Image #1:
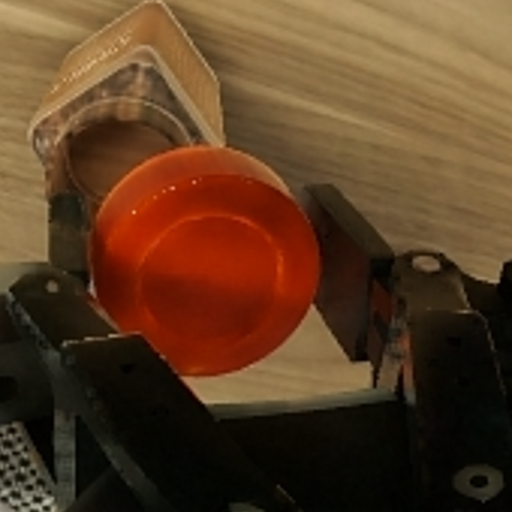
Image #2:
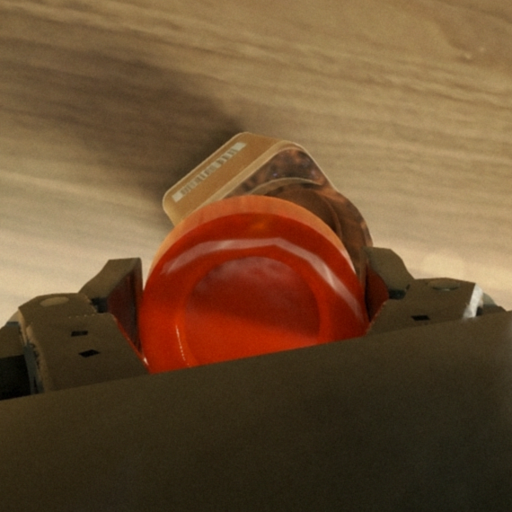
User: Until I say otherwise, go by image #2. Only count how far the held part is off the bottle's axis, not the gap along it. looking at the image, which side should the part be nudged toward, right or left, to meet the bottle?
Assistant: right

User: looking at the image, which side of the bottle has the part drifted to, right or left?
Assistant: left

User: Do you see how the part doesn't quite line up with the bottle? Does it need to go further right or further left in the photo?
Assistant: It needs to go further right.

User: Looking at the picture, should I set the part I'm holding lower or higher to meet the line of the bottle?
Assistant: higher

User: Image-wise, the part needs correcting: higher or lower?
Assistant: Higher

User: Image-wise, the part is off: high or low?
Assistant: Low

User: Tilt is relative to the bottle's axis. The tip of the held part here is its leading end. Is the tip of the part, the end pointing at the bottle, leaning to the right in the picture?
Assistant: Yes

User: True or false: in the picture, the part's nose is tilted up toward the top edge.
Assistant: True
